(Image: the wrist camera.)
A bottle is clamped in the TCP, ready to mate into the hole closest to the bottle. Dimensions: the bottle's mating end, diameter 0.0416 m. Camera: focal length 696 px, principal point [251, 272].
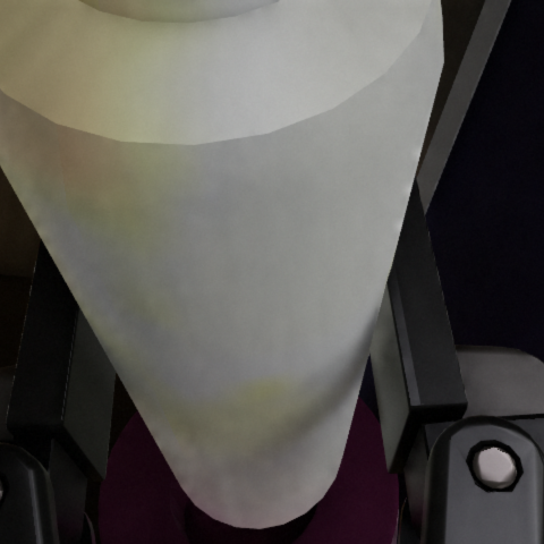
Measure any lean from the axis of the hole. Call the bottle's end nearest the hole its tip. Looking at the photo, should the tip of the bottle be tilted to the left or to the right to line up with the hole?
To the right.
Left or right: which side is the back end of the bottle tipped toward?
Right
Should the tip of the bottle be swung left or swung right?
It should be swung right.
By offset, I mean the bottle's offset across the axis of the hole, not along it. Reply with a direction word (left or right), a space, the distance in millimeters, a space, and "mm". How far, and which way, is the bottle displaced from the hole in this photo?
right 7 mm
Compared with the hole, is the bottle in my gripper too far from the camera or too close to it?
It's too close to the camera.
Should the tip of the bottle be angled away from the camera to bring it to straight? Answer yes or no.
no
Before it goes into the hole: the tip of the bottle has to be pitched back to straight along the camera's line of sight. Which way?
Toward the lens
